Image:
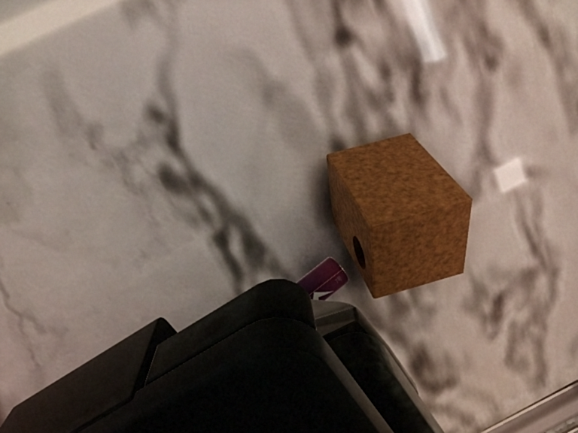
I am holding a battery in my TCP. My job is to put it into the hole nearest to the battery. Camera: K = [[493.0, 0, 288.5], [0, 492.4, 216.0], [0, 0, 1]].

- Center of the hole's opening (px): [359, 252]
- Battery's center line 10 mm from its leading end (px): [316, 286]
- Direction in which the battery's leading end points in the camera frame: [0.79, -0.60, 0.14]
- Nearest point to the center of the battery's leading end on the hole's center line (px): [342, 257]
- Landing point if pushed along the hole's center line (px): [356, 263]
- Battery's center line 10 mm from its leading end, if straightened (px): [310, 276]

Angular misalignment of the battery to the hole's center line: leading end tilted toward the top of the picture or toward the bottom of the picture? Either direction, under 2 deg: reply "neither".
Up

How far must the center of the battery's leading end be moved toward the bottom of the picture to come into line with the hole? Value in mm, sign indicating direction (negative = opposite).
-3

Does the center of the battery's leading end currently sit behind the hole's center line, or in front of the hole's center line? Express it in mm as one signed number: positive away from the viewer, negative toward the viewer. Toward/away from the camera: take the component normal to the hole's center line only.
8

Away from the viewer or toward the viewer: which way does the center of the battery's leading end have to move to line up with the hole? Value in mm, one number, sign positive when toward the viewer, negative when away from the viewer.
8
